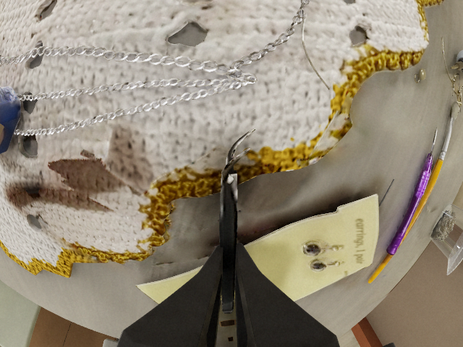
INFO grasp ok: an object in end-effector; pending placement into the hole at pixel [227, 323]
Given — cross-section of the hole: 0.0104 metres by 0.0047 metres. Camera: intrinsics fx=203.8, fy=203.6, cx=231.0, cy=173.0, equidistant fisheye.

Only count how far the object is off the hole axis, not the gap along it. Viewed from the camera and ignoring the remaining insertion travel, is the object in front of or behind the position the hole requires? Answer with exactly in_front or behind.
behind
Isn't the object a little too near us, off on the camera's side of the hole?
No
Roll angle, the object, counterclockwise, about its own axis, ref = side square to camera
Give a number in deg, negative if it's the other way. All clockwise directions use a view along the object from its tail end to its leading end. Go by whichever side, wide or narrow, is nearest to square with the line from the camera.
1
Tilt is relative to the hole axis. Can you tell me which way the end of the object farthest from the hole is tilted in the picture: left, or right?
Right
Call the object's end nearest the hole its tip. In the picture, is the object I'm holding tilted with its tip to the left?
Yes
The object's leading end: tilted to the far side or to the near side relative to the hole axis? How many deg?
4° to the near side
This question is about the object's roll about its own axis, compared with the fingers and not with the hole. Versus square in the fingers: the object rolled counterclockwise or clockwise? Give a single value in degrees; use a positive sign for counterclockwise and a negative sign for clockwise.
2
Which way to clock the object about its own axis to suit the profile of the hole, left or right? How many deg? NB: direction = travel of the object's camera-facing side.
8° right
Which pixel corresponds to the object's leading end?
(227, 312)
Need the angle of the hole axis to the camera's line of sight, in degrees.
25
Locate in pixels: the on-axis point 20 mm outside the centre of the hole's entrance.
(225, 311)
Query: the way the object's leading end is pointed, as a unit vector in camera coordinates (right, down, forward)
[-0.02, 0.95, 0.32]
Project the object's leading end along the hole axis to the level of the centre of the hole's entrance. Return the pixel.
(228, 315)
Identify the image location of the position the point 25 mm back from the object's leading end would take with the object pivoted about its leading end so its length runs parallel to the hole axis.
(224, 295)
